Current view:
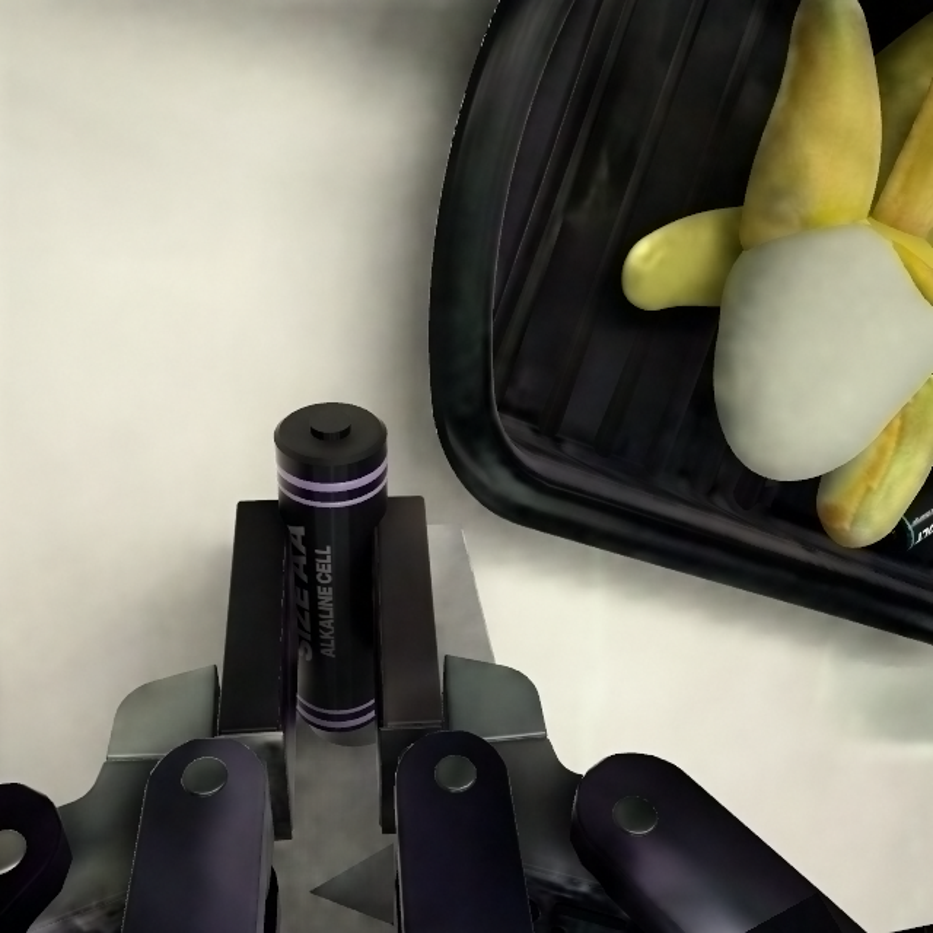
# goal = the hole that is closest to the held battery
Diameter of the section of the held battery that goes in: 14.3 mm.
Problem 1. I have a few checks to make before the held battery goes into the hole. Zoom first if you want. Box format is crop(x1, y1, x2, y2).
crop(70, 310, 570, 810)
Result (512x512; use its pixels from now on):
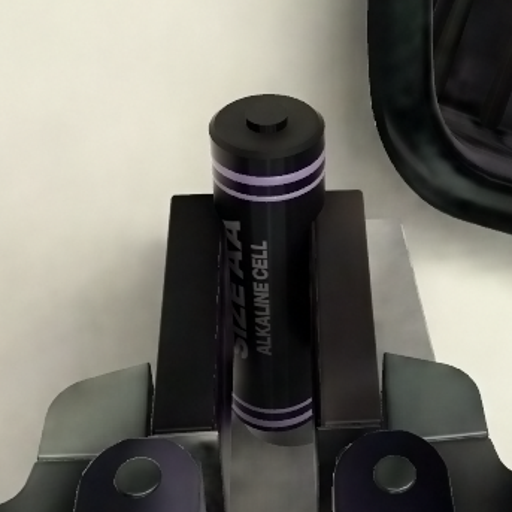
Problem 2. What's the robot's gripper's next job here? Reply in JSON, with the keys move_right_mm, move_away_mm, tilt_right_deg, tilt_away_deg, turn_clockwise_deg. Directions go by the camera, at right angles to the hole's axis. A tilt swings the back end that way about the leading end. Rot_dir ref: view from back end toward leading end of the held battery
{"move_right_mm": 2.2, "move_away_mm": -0.1, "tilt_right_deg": 0, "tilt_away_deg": 6, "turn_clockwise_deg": 0}
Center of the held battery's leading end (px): (277, 397)
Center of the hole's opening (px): (293, 409)
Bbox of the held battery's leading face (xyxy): [229, 362, 325, 434]
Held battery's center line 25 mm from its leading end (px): (272, 270)
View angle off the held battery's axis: 42.1 deg
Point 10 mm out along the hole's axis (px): (292, 358)
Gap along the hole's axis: 0.0026 m
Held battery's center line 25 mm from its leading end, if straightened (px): (273, 259)
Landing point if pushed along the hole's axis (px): (278, 410)
